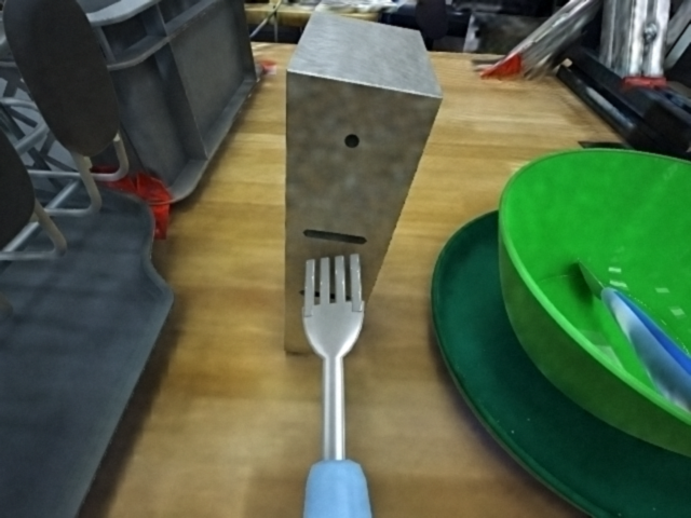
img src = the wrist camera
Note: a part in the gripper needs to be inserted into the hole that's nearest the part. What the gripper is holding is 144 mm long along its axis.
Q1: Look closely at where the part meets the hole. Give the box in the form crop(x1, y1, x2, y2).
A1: crop(160, 188, 490, 518)
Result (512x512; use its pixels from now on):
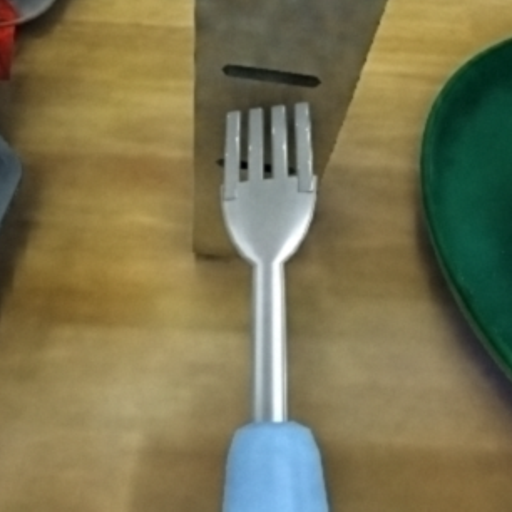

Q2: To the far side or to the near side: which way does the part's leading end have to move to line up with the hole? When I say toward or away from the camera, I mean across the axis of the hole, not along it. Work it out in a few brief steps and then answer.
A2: Leading end at [267, 107], hole at [271, 76]
Gap along the axis ≈ 3.9 mm
Pushed straight in, it lands at [268, 93]
Its miss has a component of 17.9 px to the far side
Scale that way ≈ 3.31 px/mm
Offset = 17.9 / 3.31 = 5.4 mm
So: near side

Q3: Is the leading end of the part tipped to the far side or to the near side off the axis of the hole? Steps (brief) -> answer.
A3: If it were straight, the part would be seen about 49° from end-on
It's seen about 59° from end-on
Its back end leans 59 - 49 = 10° to the far side, so its leading end points to the near side
So: near side

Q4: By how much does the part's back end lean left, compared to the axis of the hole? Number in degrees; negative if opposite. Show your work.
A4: Leading end at [267, 107]
50 mm back along its center line: [269, 379]
If it were straight, that would be at [241, 369]
The difference has a component of 30.4 px right
At about 6.67 px/mm, that's 30.4 / 6.67 = 4.6 mm
Its back end leans asin(4.6 / 50) = 5° that way, so its leading end points left
So: -5
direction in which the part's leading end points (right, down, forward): [-0.03, -0.86, 0.52]
